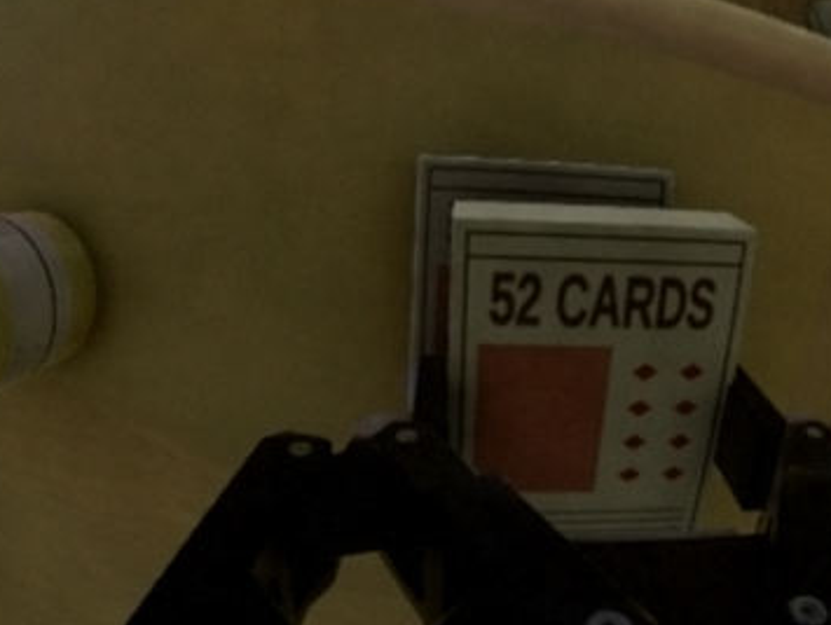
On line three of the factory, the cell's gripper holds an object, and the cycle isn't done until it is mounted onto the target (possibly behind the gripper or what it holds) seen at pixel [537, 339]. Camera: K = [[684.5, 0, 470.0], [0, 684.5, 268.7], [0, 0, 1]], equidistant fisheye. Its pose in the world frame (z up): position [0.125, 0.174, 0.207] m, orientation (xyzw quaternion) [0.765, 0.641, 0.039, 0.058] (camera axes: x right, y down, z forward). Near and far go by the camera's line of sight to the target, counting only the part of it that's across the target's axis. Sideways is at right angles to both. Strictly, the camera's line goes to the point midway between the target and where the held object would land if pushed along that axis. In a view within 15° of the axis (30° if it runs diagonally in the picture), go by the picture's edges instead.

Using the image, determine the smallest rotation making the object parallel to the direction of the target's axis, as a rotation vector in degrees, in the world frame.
[0, -9, 0]
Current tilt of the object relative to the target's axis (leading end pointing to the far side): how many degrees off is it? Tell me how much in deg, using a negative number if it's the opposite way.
-8.5
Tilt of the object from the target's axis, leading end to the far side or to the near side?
near side
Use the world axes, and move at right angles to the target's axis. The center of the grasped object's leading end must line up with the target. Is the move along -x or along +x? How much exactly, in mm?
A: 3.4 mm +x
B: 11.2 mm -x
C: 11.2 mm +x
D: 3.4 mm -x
B
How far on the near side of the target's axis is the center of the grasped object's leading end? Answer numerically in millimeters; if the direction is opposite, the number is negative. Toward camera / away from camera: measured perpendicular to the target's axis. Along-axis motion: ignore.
-12.8
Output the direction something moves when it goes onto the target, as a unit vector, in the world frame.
[0.00, 0.00, -1.00]
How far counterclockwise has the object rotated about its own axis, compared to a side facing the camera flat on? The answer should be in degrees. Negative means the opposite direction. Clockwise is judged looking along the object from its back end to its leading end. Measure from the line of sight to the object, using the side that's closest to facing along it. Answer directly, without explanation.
-22.5
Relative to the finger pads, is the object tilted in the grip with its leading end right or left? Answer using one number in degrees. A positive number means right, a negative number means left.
-0.1
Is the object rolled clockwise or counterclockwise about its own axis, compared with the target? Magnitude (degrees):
counterclockwise, 0.9°
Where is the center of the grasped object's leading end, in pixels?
(580, 384)
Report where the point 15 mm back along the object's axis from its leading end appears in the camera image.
(590, 413)
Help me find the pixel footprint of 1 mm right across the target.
3.9
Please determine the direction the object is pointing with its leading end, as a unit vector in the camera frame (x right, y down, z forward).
[-0.01, -0.29, 0.96]
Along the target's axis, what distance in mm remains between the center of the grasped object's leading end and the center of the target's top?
Hard to tell from nearly end-on: roughly 0 to 18 mm. A side view would help.
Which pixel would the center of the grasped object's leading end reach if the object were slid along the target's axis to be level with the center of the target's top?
(575, 374)
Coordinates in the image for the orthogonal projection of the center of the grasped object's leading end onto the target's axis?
(540, 347)
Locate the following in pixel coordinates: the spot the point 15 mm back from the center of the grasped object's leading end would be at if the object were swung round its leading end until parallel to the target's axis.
(589, 404)
